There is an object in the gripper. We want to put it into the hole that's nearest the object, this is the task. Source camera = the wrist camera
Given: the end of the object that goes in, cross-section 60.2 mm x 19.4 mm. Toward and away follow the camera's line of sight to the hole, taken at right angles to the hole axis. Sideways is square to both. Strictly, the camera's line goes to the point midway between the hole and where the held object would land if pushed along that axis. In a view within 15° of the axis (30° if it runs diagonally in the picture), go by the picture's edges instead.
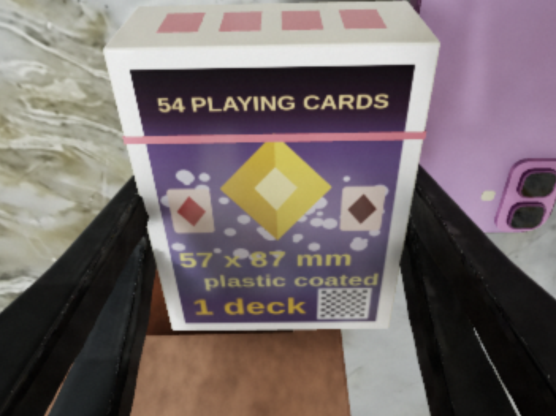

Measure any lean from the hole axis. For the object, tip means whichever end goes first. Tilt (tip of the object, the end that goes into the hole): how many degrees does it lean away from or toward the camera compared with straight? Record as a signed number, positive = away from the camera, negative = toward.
-14°
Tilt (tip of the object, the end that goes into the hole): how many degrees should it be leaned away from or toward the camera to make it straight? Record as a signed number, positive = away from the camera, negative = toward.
14°
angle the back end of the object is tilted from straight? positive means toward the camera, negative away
-14°
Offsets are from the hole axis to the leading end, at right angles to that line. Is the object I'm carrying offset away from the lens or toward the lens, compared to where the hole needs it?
It's offset toward the lens.
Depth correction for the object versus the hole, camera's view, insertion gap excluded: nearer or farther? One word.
farther
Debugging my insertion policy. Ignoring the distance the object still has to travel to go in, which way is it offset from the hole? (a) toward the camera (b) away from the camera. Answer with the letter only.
a
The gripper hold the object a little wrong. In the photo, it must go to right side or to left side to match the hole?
Left side
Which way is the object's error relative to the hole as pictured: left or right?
Right
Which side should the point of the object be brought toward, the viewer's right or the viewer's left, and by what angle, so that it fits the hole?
The viewer's right, 5°
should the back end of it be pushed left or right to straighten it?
left
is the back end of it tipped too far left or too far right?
right
